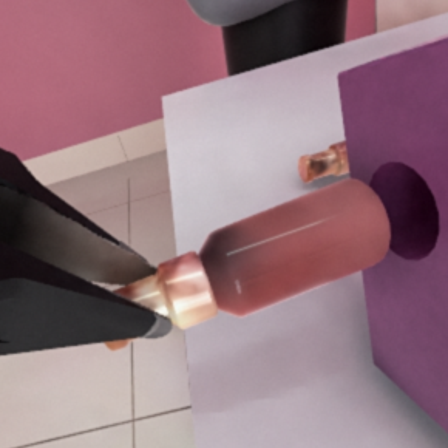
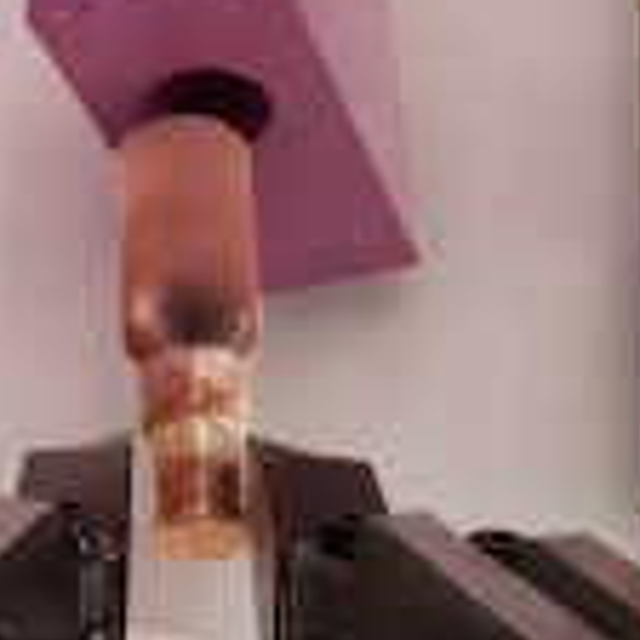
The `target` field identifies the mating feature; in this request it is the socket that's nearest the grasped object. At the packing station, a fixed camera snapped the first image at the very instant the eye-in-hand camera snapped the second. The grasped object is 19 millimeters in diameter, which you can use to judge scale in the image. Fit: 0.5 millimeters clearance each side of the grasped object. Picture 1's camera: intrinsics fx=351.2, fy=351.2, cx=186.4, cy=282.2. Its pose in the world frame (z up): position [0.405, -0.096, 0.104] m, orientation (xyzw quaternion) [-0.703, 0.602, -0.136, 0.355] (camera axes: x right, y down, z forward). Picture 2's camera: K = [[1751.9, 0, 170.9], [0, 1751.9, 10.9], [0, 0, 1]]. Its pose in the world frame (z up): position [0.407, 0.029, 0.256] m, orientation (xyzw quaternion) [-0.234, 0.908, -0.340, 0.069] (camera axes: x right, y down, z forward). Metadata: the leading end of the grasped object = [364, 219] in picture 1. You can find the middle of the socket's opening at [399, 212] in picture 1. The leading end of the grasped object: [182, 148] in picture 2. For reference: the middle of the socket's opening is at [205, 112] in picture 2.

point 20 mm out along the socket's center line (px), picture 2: [208, 228]
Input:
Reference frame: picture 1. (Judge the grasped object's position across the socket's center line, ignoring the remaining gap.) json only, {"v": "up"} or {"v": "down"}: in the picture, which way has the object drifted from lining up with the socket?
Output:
{"v": "up"}
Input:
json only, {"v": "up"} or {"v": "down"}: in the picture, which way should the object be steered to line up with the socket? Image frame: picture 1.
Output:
{"v": "down"}
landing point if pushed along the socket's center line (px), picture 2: [182, 120]
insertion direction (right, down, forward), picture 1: [0.94, -0.34, 0.00]
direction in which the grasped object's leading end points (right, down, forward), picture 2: [-0.03, -0.77, 0.64]
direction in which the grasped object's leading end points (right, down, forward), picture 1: [0.93, -0.36, 0.01]
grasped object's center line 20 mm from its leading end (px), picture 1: [275, 254]
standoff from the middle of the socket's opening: 5 mm
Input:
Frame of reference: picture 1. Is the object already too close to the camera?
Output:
No
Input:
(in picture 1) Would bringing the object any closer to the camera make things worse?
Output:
No
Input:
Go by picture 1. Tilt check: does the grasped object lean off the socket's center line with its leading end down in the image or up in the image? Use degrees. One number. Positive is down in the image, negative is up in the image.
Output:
-1
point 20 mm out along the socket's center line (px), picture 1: [304, 246]
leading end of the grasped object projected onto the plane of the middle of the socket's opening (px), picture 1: [387, 211]
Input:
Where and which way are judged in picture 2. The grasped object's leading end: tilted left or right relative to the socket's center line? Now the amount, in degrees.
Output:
1 deg left
